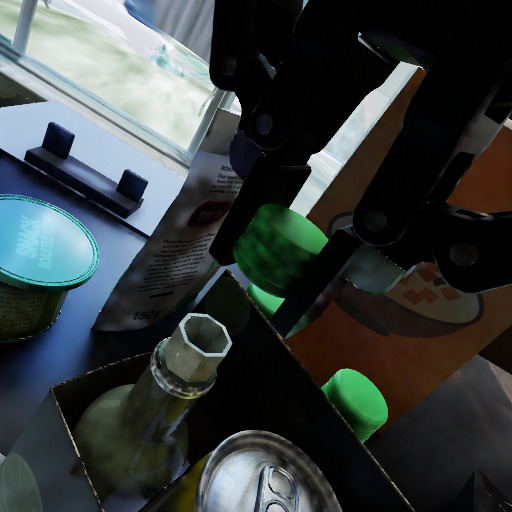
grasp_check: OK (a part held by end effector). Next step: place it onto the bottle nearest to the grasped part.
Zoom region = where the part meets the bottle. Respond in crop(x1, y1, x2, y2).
crop(110, 150, 380, 420)
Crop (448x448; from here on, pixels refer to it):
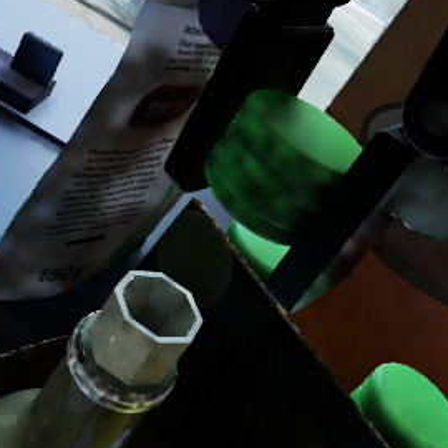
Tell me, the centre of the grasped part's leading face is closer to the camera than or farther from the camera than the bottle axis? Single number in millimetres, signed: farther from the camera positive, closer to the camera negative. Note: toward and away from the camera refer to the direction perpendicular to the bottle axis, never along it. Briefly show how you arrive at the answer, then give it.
Lower end at [262, 202], bottle at [160, 305]
Gap along the axis ≈ 35.0 mm
Pushed straight on, it lands at [174, 324]
Its miss has a component of 7.7 px closer to the camera
Scale that way ≈ 3.13 px/mm
Offset = 7.7 / 3.13 = 2.5 mm
=> -2.5
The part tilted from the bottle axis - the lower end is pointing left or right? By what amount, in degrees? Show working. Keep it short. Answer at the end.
Lower end at [262, 202]
10 mm back along its center line: [291, 161]
If it were straight, that would be at [291, 161]
The difference has a component of 0.0 px left
At about 5.66 px/mm, that's 0.0 / 5.66 = 0.0 mm
Its top leans asin(0.0 / 10) = 0° that way
=> 0°
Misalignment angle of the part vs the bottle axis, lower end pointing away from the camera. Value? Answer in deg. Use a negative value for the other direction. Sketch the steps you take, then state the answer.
If it were straight, the part would be seen about 63° from end-on
It's seen about 63° from end-on
Its top leans 63 - 63 = 0°
=> 0
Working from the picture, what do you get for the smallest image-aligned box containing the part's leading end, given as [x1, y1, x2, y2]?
[201, 156, 319, 252]
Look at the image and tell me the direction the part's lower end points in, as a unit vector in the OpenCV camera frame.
[-0.50, 0.74, 0.45]
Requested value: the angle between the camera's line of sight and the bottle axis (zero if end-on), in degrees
51
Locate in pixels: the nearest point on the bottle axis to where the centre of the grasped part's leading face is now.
[244, 182]
